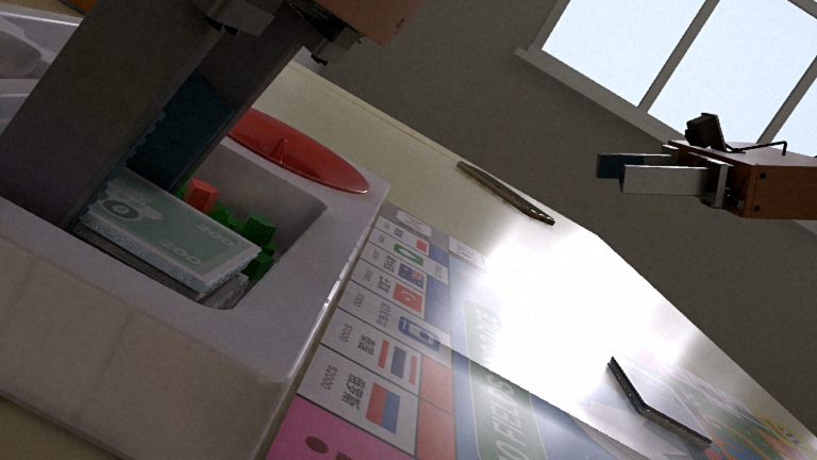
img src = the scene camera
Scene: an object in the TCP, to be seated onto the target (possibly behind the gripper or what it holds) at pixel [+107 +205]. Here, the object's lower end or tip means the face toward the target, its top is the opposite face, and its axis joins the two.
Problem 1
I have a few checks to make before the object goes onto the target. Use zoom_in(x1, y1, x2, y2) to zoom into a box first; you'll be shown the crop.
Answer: zoom_in(20, 30, 410, 420)
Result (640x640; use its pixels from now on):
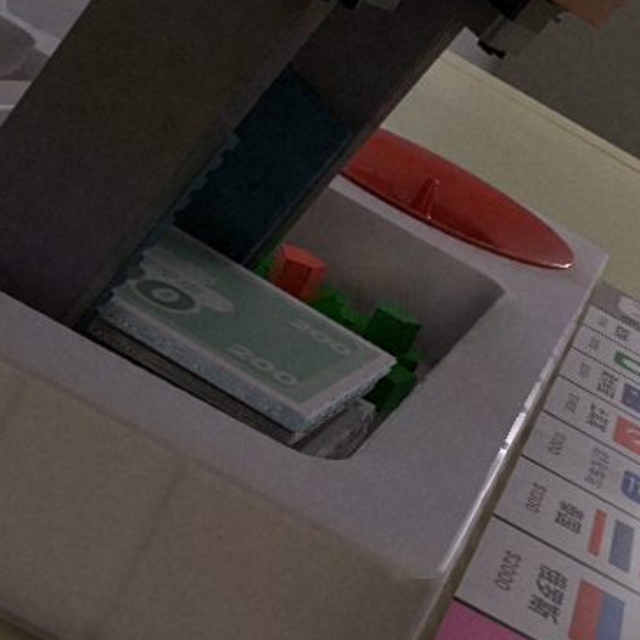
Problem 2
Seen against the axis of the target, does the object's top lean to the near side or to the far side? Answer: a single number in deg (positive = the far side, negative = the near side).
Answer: -1
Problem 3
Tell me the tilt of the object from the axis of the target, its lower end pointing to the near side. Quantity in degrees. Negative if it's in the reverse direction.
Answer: -1
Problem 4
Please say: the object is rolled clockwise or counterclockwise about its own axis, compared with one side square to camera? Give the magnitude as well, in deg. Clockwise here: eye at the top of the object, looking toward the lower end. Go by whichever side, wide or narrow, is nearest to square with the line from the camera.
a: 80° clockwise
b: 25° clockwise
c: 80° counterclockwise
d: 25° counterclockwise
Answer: b
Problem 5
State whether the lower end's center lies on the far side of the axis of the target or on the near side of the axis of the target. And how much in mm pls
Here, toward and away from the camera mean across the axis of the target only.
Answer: near side, 3.4 mm
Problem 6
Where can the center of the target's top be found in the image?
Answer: (143, 288)
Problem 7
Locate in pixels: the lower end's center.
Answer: (148, 281)
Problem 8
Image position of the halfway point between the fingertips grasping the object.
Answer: (106, 263)
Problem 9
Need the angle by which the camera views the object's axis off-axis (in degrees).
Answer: 67°
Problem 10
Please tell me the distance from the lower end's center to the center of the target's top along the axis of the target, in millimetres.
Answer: 2.9 mm
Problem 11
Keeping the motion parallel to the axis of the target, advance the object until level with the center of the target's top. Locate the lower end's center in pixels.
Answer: (142, 295)
